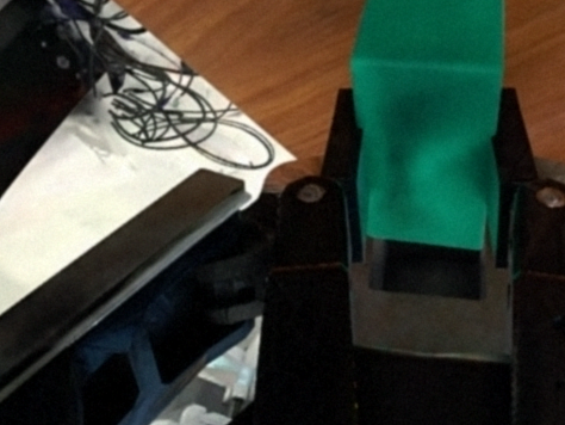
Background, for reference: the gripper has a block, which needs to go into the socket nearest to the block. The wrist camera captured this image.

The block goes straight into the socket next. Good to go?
No. Roll the block 2° counterclockwise, as seen from its back end. Then guide it straight in.
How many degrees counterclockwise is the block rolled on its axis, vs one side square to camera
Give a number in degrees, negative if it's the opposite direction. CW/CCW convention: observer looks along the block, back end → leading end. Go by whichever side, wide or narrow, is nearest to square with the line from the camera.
-4
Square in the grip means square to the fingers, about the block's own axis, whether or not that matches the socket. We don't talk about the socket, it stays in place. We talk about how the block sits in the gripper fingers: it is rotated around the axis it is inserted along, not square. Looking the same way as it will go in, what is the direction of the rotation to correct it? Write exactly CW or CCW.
CCW
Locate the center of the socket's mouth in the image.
(428, 242)
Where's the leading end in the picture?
(428, 197)
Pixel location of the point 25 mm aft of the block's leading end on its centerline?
(429, 133)
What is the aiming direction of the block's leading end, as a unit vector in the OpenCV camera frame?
[0.11, 0.73, 0.67]
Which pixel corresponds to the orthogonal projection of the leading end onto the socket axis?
(427, 196)
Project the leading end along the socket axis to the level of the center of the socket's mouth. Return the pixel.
(429, 243)
